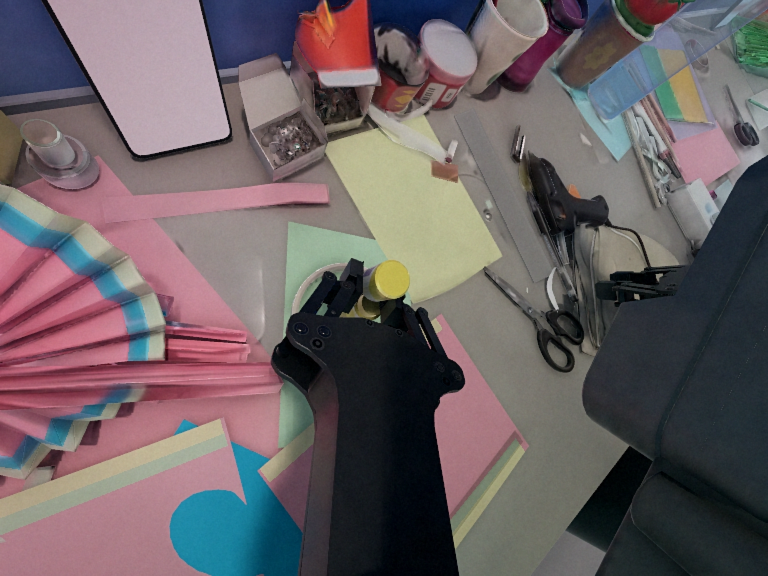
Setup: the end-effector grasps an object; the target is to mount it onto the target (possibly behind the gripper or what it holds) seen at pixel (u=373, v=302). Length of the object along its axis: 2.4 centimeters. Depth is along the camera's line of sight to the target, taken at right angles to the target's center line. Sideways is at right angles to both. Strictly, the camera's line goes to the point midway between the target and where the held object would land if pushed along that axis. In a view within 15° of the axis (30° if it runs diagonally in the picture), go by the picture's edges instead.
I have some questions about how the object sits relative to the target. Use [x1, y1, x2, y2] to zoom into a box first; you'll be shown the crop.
[330, 260, 430, 360]
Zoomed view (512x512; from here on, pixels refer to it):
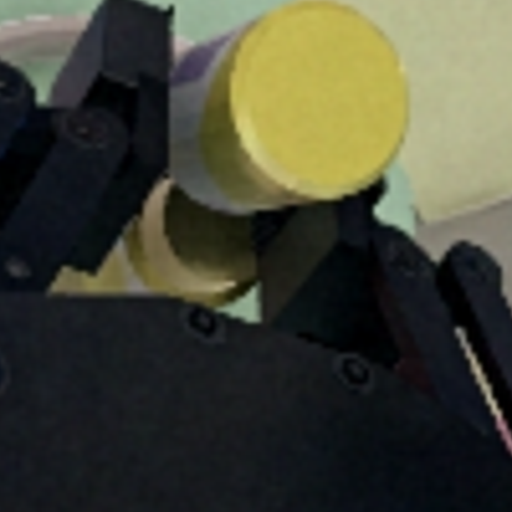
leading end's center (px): (235, 123)
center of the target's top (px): (224, 219)
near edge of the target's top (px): (170, 250)
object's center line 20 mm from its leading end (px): (310, 101)
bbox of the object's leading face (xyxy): [152, 35, 316, 212]
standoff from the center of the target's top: 16.5 mm
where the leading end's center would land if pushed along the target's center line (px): (190, 152)

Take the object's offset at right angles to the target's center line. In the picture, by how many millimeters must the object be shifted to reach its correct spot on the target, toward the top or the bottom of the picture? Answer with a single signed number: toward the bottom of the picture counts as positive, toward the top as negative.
+9.5 mm

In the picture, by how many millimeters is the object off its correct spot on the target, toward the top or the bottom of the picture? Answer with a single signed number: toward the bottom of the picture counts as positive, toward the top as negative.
-9.5 mm
